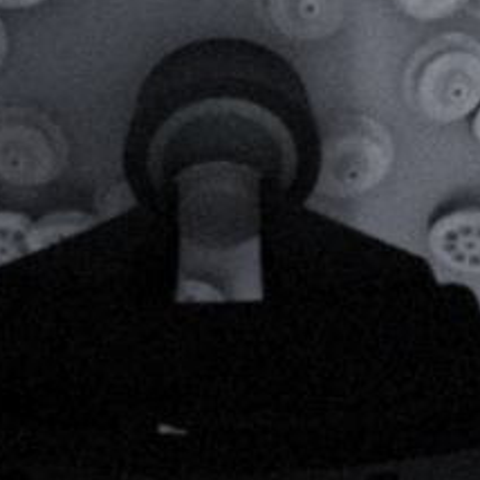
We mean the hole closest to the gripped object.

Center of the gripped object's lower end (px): [219, 201]
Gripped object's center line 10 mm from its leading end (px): [219, 228]
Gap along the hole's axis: 7 mm
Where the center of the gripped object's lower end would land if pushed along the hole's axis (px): [220, 186]
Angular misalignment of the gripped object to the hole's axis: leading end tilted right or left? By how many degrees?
0 degrees
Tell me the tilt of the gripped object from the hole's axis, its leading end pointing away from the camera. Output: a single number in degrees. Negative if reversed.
-8
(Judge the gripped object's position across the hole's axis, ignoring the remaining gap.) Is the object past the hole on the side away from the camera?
Yes
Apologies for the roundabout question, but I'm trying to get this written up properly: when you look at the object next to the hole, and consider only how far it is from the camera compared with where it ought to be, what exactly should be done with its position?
Move it closer to the camera
